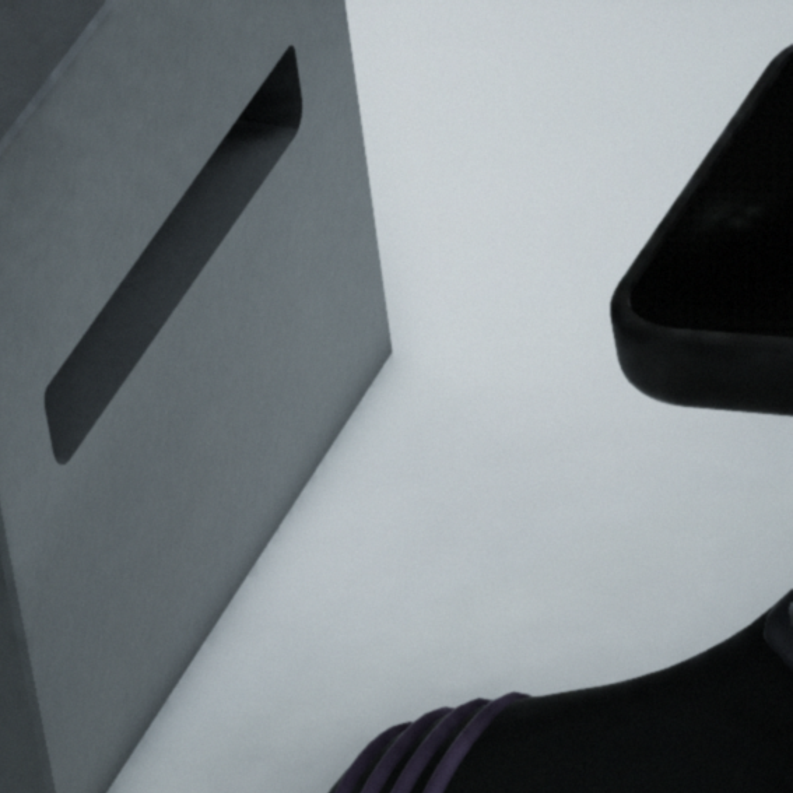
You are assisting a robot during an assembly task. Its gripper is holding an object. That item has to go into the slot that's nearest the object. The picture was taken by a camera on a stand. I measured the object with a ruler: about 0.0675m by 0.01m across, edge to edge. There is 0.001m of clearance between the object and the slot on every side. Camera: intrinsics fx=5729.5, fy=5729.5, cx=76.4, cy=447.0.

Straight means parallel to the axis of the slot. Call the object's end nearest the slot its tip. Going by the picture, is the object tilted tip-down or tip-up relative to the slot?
tip-down
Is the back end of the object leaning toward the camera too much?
Yes
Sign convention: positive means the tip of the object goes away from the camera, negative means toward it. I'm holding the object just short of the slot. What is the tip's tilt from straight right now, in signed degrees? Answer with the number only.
3
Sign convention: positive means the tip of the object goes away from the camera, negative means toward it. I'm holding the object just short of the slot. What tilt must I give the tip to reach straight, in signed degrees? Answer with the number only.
-3
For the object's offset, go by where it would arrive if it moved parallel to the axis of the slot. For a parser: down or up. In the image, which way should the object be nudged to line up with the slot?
down
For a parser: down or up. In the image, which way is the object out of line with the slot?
up
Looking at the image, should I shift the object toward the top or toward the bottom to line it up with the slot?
Shift it toward the bottom of the image.
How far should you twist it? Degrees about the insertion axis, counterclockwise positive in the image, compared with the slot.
+4
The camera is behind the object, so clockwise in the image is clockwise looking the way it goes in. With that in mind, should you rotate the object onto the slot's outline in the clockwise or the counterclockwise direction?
Rotate it in the counterclockwise direction.
